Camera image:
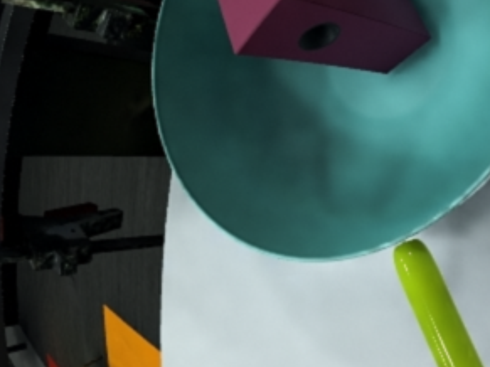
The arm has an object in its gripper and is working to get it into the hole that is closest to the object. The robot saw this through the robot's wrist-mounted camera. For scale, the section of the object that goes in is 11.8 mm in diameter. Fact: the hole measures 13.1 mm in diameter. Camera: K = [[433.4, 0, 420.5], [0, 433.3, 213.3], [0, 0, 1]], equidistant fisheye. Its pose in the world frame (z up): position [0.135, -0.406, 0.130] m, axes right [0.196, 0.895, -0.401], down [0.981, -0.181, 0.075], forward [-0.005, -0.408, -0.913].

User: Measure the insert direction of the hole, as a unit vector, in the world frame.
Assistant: [-0.97, -0.25, 0.00]

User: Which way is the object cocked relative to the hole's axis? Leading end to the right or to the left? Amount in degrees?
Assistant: Right, 1°

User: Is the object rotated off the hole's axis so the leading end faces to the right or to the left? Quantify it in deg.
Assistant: Right, 1°

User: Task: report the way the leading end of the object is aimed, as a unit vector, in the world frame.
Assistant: [-0.94, -0.31, -0.15]

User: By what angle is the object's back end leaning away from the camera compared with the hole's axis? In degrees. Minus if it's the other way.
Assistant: -9

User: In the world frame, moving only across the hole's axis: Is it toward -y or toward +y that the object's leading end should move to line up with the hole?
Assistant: +y
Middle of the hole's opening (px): (319, 37)
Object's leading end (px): (405, 243)
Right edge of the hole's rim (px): (337, 29)
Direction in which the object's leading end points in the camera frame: [-0.40, -0.87, 0.27]
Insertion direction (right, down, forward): [-0.42, -0.90, 0.11]
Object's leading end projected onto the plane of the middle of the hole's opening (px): (314, 38)
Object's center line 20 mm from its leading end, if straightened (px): (434, 306)
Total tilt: 9°
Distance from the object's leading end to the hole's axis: 1.8 mm
